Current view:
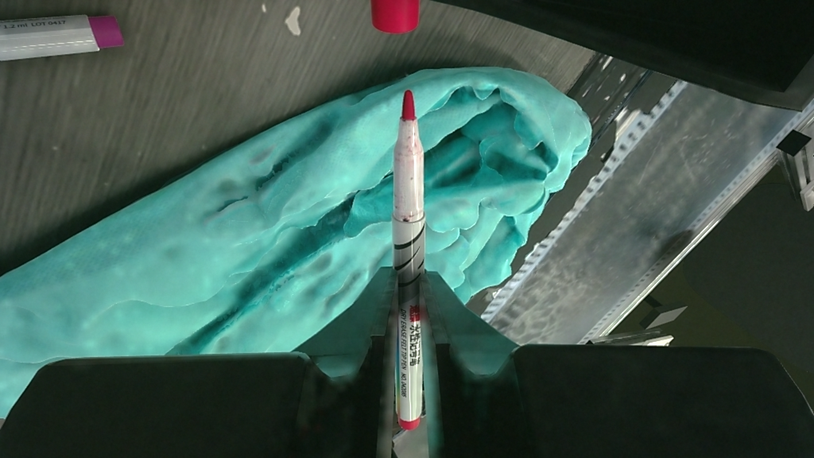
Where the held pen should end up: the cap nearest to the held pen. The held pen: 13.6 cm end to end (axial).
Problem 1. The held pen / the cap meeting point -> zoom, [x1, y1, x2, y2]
[270, 0, 540, 270]
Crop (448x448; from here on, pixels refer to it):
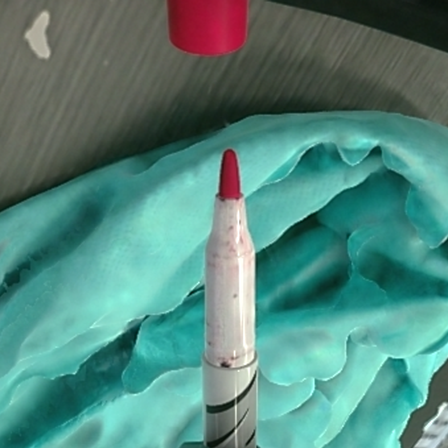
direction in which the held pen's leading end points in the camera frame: [0.00, -0.84, -0.54]
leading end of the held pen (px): [229, 148]

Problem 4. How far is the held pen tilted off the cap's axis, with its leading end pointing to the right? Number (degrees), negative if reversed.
-1
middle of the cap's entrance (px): [207, 38]

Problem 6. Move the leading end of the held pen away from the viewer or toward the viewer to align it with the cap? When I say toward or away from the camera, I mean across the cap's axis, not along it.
away

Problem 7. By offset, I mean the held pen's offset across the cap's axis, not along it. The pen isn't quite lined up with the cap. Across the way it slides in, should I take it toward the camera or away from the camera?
away
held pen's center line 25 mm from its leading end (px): [229, 298]
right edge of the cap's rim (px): [240, 39]
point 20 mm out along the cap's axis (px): [208, 165]
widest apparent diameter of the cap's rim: 65 px
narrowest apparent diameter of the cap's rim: 28 px
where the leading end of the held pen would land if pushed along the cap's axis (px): [231, 53]
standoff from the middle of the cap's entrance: 14 mm
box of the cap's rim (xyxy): [175, 25, 240, 53]

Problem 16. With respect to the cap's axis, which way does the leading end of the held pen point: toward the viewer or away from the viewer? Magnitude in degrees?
15° away
